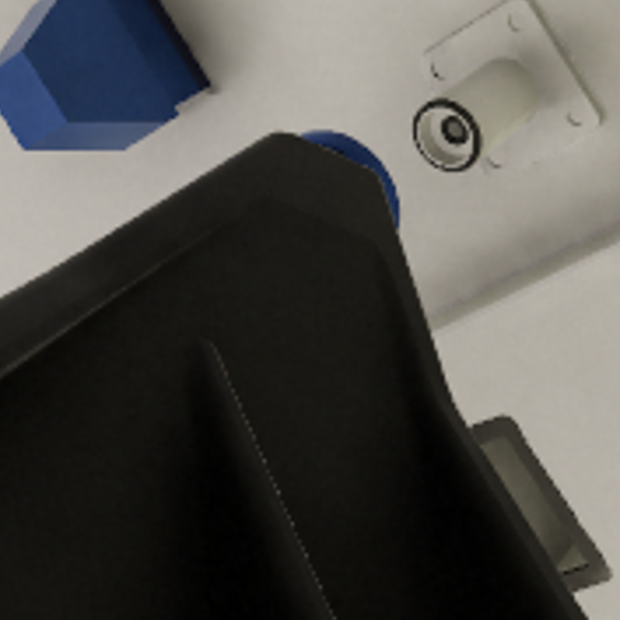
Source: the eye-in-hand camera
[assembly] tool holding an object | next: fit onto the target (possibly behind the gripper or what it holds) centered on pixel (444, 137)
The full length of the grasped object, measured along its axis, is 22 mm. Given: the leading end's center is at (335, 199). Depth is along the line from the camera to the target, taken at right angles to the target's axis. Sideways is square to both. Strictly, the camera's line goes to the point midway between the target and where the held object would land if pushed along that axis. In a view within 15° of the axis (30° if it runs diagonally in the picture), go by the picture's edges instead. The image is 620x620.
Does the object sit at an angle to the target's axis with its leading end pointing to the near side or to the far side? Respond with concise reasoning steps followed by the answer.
Leading end at (335, 199)
10 mm back along its center line: (283, 235)
If it were straight, that would be at (278, 241)
The difference has a component of 7.3 px to the near side
At about 8.06 px/mm, that's 7.3 / 8.06 = 0.9 mm
Its tail end leans asin(0.9 / 10) = 5° that way, so its leading end points to the far side
So: far side
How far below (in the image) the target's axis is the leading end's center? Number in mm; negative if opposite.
-1.5
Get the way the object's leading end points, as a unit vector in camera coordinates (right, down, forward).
[0.40, -0.31, 0.86]
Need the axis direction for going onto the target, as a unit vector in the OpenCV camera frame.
[0.45, -0.37, 0.81]
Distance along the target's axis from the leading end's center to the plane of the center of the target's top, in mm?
20.8 mm
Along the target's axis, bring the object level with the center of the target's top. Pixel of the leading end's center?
(437, 126)
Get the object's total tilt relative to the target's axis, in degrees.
5
